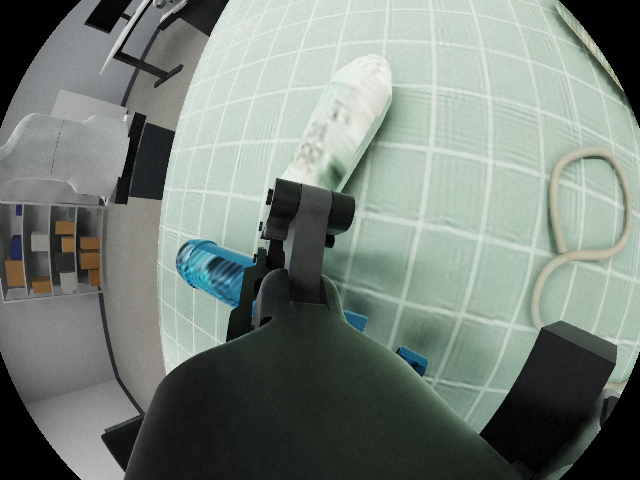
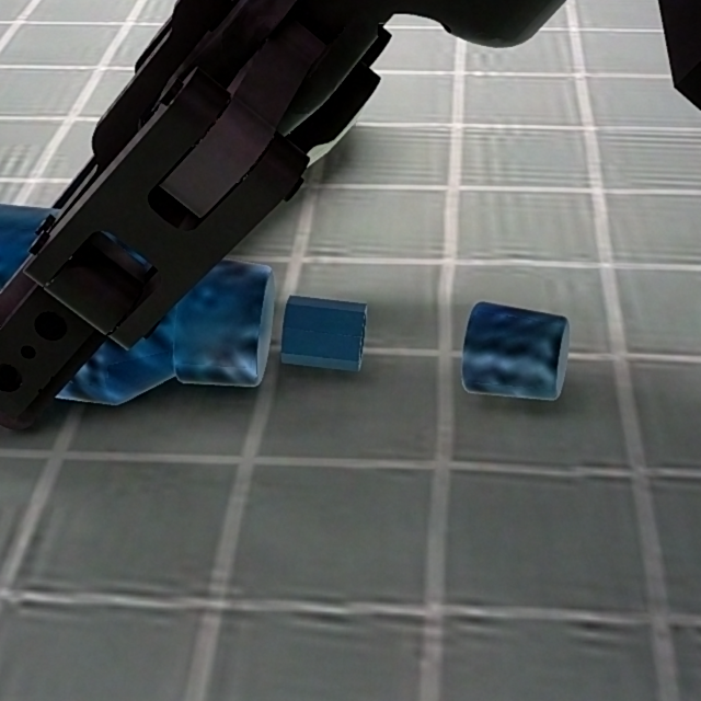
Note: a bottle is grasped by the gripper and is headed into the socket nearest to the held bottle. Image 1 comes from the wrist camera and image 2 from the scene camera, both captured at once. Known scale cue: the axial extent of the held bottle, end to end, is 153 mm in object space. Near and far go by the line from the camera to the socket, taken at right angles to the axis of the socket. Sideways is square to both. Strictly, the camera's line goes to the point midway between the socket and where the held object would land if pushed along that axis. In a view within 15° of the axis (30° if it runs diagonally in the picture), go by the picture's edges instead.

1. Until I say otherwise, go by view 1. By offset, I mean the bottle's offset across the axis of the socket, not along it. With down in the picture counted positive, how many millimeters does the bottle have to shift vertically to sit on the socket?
8.5 mm
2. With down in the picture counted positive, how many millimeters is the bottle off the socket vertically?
-8.5 mm
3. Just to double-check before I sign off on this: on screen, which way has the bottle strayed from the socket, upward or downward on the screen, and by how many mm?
Upward, 8.5 mm
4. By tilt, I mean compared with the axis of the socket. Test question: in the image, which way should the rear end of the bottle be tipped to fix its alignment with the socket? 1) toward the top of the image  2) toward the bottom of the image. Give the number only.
1
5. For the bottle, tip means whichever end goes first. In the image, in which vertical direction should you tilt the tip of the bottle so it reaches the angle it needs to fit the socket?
Down
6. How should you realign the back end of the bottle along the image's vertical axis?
Tilt it up
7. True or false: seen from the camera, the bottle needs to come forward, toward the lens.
True
